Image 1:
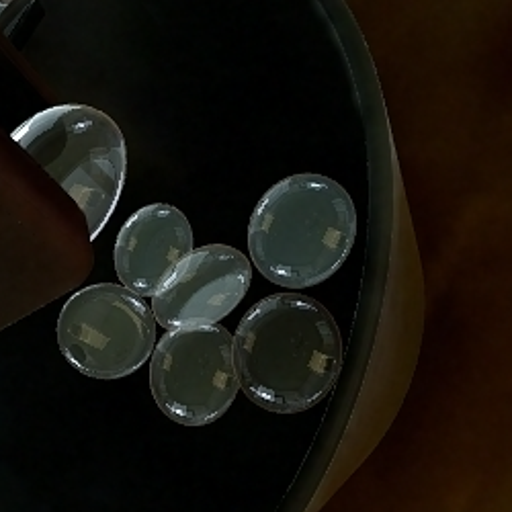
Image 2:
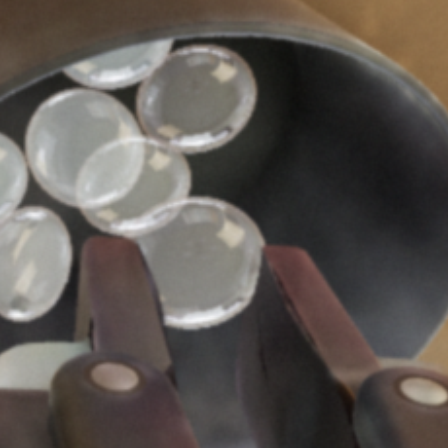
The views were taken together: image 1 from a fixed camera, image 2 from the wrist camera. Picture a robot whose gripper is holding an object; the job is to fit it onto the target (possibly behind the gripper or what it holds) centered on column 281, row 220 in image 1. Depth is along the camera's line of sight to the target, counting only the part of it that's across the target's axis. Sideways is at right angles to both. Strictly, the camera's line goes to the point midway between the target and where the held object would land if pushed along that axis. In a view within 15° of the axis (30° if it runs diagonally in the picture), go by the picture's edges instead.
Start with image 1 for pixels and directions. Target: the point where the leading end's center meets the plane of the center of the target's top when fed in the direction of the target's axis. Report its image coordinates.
(247, 271)
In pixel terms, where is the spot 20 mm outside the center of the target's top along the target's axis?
(198, 171)
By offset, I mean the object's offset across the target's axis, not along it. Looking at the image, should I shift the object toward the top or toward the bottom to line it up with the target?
Shift it toward the top of the image.
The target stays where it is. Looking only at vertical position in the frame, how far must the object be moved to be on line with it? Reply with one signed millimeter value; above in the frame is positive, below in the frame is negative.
+9.6 mm
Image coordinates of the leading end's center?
(78, 203)
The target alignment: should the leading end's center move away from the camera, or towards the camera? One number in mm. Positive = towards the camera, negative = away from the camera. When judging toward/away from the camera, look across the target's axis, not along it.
+1.6
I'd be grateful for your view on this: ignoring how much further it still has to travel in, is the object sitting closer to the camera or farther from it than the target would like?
farther
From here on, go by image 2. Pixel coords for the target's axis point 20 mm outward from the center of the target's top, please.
(153, 133)
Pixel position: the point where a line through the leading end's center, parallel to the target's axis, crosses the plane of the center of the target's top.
(131, 103)
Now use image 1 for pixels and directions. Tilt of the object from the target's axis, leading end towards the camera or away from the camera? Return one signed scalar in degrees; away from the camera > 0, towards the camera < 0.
-5
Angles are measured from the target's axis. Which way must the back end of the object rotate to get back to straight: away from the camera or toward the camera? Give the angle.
Toward the camera, 5°
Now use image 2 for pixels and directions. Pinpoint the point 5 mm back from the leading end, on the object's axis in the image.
(193, 270)
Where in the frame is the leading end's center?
(188, 247)
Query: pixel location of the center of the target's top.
(120, 52)
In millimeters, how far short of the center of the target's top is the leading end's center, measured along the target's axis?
32.8 mm
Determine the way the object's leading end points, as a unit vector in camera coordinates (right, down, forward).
[-0.01, -0.51, 0.86]
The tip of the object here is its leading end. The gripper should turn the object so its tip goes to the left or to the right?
So the tip goes to the left.
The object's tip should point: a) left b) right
a
